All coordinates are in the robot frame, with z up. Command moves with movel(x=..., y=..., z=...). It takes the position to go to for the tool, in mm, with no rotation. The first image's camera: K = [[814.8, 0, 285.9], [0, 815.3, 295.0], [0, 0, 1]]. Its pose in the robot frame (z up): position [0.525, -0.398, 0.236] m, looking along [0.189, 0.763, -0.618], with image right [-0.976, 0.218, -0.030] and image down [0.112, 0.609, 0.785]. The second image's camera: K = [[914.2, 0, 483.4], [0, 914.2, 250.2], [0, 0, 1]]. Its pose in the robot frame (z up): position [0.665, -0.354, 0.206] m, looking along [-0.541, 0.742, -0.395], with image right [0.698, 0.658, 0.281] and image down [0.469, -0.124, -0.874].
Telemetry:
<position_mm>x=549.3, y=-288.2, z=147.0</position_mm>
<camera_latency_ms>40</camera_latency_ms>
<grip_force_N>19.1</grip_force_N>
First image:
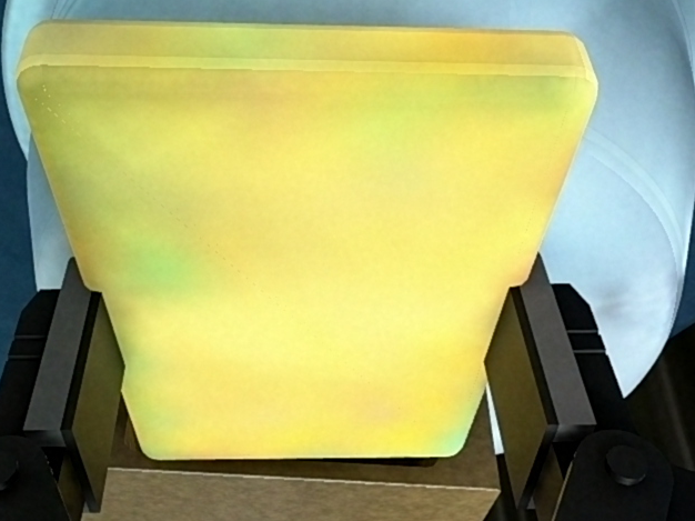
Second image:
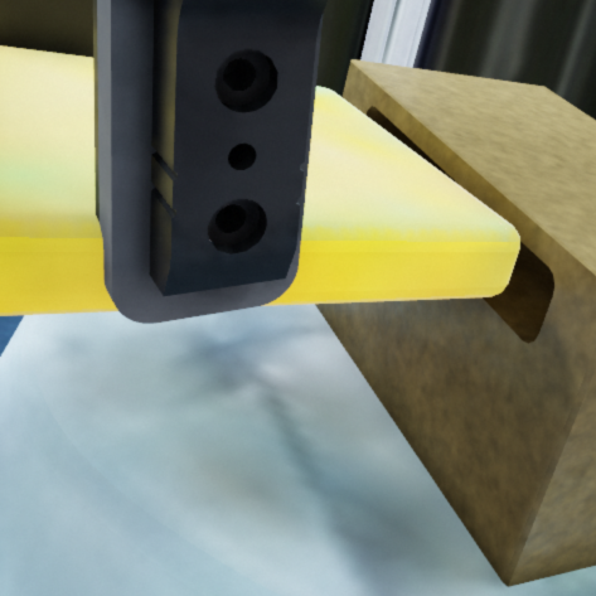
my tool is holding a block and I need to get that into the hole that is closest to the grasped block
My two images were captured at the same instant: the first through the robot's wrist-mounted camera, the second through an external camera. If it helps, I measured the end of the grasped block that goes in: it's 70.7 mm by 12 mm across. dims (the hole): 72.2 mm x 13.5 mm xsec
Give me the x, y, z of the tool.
x=549.3, y=-288.2, z=147.0

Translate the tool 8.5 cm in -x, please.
movel(x=464.3, y=-288.2, z=147.0)

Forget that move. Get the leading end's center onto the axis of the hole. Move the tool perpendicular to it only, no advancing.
movel(x=553.0, y=-289.3, z=143.2)
